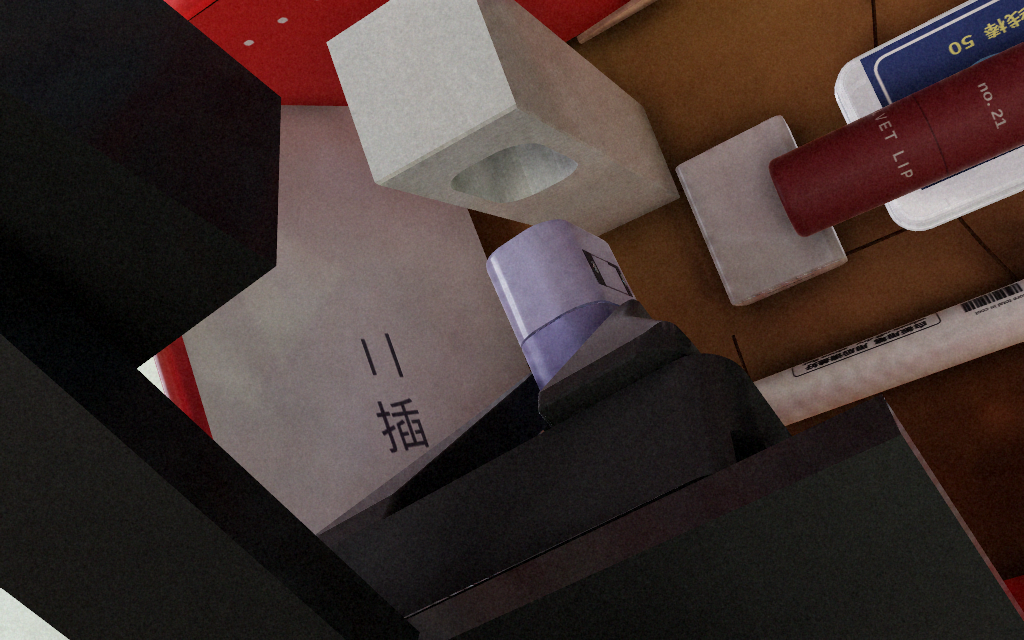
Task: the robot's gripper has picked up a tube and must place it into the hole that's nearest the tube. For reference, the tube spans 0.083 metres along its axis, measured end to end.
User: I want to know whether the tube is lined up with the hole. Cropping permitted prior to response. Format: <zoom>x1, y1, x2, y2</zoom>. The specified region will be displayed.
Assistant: <zoom>280, 20, 650, 390</zoom>
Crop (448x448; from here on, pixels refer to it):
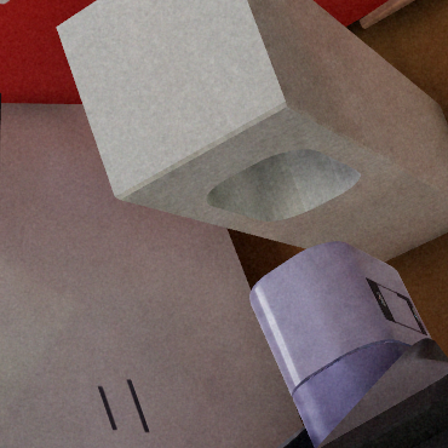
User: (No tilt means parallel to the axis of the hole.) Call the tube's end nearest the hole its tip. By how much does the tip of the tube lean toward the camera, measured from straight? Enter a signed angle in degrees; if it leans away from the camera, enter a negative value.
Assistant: -10°
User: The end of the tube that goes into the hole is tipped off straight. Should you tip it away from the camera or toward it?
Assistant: toward
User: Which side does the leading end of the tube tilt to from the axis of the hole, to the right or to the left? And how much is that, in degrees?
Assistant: Left, 4 degrees
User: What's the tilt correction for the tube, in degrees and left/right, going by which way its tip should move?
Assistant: 4° right
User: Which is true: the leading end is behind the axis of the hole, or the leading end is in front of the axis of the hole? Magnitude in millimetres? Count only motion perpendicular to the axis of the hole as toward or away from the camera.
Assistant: Behind, 0.1 mm
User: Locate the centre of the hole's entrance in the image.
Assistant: (286, 188)
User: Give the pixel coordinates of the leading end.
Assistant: (325, 283)
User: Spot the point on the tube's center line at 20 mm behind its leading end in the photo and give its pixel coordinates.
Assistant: (369, 376)
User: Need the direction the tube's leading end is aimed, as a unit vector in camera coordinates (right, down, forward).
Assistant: [-0.38, -0.86, 0.33]
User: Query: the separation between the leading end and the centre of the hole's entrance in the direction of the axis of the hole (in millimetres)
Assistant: 19.7 mm
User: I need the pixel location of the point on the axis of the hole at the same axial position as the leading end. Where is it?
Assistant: (322, 283)
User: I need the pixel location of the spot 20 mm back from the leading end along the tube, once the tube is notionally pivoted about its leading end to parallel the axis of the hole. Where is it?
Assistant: (362, 383)
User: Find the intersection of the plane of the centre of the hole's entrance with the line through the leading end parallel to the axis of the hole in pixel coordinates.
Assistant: (289, 187)
